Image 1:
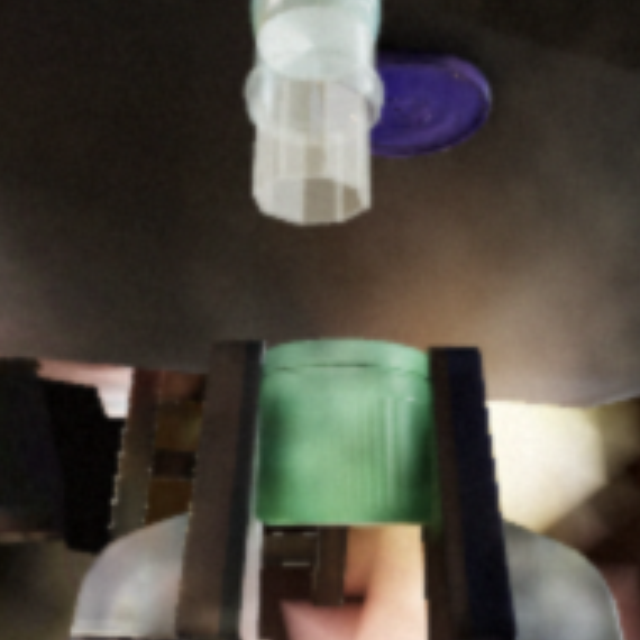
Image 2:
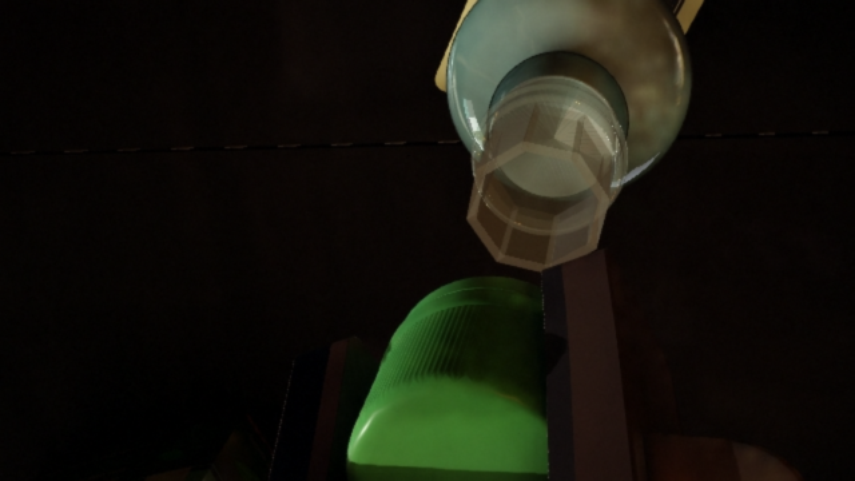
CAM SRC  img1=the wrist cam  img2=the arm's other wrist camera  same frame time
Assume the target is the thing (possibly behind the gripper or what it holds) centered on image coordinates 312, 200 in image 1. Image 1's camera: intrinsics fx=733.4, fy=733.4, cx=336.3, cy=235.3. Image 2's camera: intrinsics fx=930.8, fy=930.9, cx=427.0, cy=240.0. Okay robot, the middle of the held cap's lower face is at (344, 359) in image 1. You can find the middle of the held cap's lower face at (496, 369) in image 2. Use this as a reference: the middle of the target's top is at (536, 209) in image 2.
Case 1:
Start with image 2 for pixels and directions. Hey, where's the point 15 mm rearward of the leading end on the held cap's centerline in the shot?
(478, 444)
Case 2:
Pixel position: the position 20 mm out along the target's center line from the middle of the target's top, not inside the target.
(521, 271)
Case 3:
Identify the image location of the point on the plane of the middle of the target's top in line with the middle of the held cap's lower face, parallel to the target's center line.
(522, 262)
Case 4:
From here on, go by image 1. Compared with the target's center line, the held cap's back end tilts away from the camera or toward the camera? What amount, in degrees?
Away, 0.8°
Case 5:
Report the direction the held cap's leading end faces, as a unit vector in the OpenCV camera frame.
[0.01, -0.92, 0.39]
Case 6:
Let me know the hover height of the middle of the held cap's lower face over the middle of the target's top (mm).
30 mm
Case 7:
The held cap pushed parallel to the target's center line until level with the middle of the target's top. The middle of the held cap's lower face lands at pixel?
(344, 182)
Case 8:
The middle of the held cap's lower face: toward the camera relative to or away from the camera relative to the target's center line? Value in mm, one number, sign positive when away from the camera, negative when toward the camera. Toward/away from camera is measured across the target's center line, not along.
-7
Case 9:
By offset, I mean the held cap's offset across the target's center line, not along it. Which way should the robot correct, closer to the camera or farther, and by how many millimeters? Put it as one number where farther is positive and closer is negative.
+7 mm
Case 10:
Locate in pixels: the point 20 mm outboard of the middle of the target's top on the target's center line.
(310, 311)
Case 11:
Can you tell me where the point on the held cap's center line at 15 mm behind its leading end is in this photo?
(343, 465)
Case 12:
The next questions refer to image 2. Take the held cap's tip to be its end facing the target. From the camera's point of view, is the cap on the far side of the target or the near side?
The far side
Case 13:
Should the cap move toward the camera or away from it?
toward
